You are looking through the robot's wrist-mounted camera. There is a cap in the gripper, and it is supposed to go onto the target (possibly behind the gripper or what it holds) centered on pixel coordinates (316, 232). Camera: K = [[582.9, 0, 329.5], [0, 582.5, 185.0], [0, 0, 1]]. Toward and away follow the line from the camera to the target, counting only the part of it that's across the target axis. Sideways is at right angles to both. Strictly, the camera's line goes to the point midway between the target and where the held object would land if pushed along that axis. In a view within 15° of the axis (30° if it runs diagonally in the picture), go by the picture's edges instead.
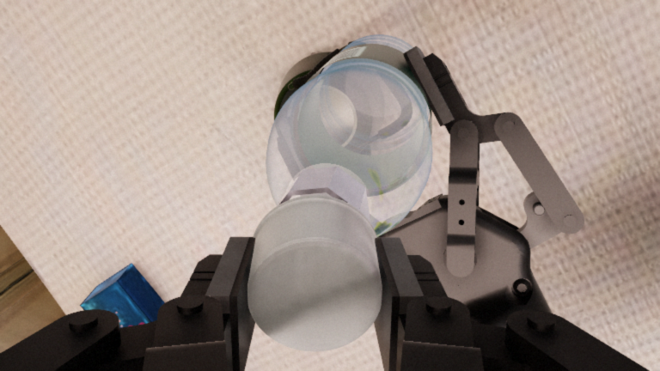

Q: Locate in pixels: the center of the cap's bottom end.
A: x=315, y=252
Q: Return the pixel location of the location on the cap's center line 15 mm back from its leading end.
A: x=314, y=283
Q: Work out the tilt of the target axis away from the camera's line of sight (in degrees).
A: 28
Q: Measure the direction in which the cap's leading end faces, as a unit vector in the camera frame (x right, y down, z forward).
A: [-0.02, -0.41, 0.91]
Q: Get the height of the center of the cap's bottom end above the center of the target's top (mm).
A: 4.8
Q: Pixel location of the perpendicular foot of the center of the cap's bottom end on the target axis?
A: x=312, y=240
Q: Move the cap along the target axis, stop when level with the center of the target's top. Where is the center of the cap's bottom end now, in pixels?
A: x=318, y=244
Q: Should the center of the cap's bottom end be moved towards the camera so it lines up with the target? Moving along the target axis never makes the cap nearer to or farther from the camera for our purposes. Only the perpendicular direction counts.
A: Yes
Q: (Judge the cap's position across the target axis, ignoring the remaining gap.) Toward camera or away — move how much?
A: 3.1 mm toward the camera.
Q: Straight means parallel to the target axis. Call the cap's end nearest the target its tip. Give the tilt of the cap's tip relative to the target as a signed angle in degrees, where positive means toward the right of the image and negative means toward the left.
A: -11°
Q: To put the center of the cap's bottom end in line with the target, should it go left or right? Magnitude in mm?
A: 1.8 mm left
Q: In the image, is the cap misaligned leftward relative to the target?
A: No
